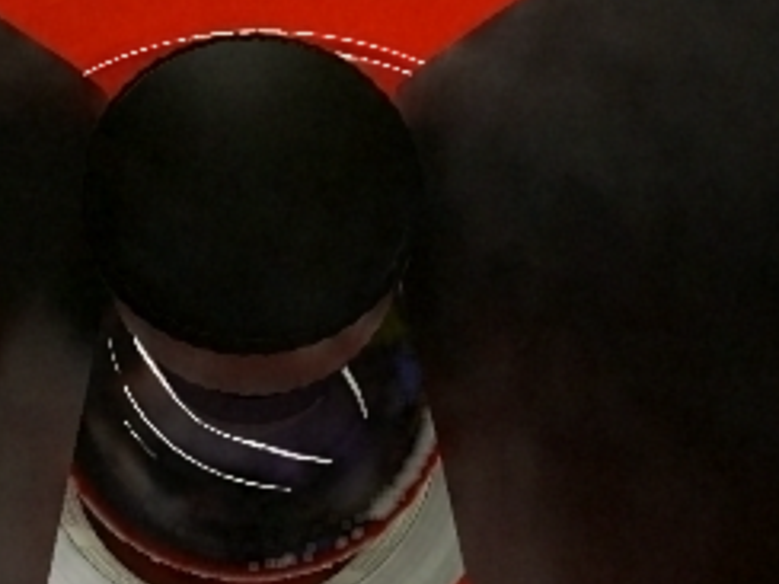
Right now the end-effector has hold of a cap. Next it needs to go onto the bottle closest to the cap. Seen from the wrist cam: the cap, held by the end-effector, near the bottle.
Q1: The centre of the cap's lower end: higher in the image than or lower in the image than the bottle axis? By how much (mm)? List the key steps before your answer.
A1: Leading end at (253, 253), bottle at (251, 325)
Gap along the axis ≈ 19.2 mm
Pushed straight on, it lands at (251, 300)
Its miss has a component of 24.6 px toward the top of the picture
Scale that way ≈ 8.93 px/mm
Offset = 24.6 / 8.93 = 2.8 mm
Answer: 2.8 mm higher
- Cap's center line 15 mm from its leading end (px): (253, 201)
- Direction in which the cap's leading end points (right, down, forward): [0.04, 0.39, 0.92]
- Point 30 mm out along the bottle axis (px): (255, 250)
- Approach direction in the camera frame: [0.03, 0.39, 0.92]
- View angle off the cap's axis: 16 deg
